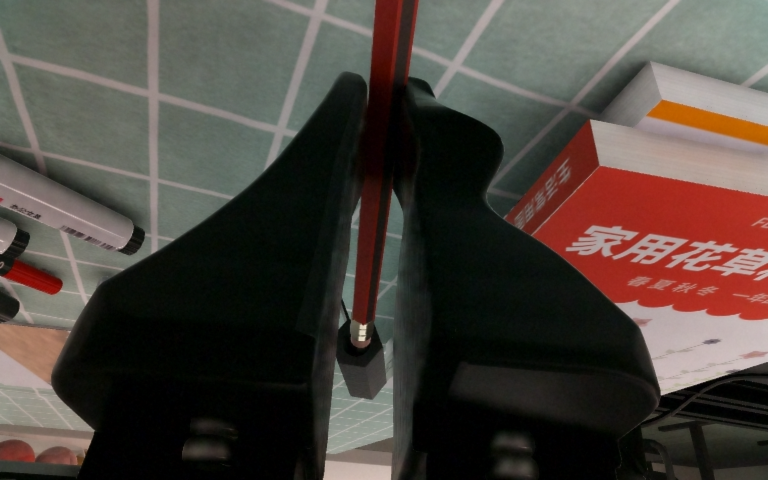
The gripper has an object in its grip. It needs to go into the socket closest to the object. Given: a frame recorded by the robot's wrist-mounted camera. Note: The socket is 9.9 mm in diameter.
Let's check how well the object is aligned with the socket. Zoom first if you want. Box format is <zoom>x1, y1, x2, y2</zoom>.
<zoom>320, 290, 420, 390</zoom>
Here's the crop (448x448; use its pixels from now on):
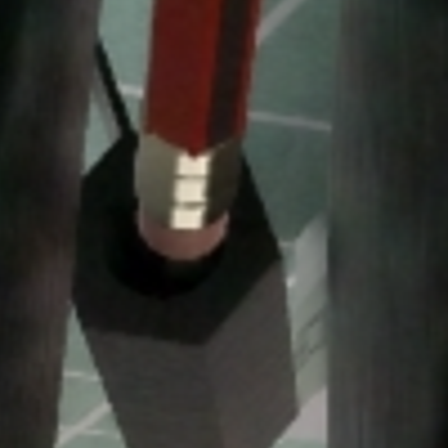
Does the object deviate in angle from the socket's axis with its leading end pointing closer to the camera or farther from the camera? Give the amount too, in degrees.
Closer, 8 degrees
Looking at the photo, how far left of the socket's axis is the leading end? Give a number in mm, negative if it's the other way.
-1.6
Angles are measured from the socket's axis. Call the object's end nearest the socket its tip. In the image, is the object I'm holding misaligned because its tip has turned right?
No
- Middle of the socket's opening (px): (163, 235)
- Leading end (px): (181, 225)
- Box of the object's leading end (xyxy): [137, 185, 225, 265]
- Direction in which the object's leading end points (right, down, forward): [-0.09, 0.63, 0.77]
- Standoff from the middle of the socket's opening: 2.4 mm
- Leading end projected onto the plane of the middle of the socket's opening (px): (183, 234)
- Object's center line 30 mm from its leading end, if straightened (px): (149, 77)
